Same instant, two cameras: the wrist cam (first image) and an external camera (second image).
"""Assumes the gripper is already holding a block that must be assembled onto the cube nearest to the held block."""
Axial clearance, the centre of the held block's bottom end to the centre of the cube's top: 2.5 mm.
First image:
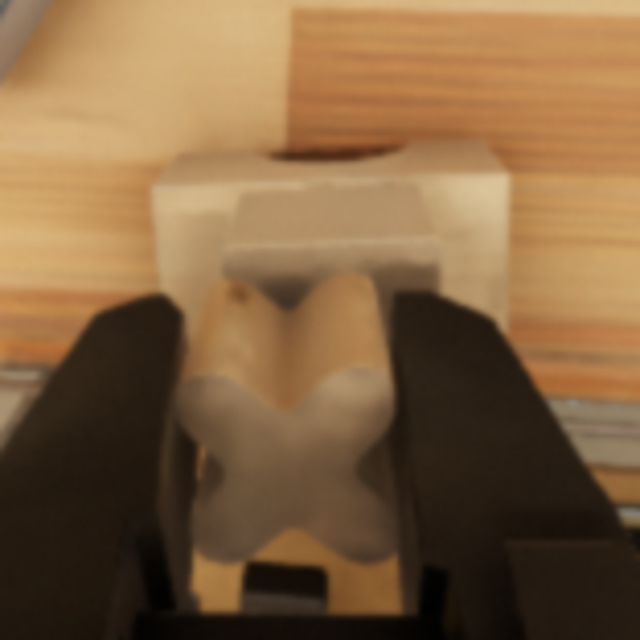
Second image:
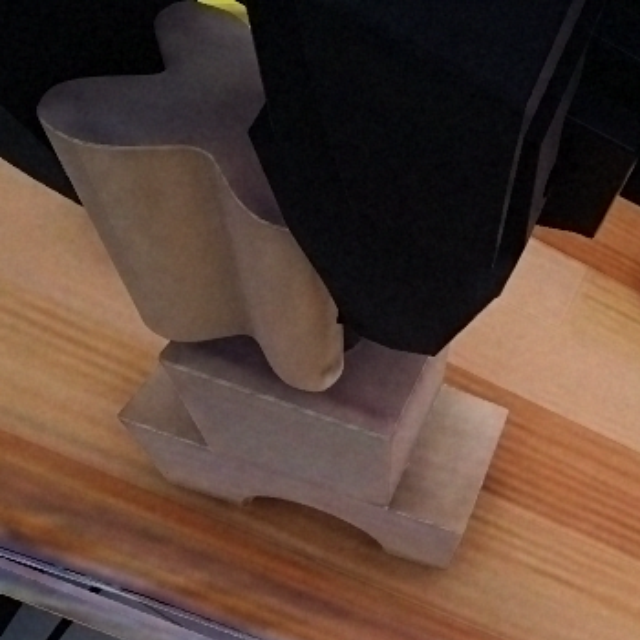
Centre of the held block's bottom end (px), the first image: (292, 358)
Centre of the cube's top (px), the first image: (334, 341)
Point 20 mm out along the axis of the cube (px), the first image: (335, 413)
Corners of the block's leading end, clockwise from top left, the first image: (199, 280), (375, 271), (382, 433), (215, 439)
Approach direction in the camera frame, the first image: [0.11, -0.27, 0.96]
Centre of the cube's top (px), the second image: (326, 319)
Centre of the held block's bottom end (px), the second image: (278, 297)
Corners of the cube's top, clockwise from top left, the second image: (270, 212), (462, 290), (390, 441), (149, 356)
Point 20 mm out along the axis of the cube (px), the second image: (315, 207)
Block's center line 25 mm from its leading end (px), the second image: (249, 132)
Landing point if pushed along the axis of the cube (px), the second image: (281, 309)
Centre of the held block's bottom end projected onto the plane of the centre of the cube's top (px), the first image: (293, 350)
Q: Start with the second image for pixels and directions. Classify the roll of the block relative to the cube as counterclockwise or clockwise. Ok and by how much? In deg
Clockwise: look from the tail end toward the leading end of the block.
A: 0°
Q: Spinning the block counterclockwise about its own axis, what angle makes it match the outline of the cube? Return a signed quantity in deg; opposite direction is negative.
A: 0
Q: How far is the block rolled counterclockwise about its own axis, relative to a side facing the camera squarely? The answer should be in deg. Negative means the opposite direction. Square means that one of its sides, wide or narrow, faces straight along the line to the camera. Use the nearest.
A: -33
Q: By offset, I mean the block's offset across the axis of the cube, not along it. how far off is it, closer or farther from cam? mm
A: farther, 2.1 mm
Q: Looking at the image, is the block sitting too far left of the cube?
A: Yes
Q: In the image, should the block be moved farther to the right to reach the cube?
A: Yes
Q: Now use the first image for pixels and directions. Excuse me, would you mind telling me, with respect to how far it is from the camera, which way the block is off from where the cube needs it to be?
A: Too far from the camera
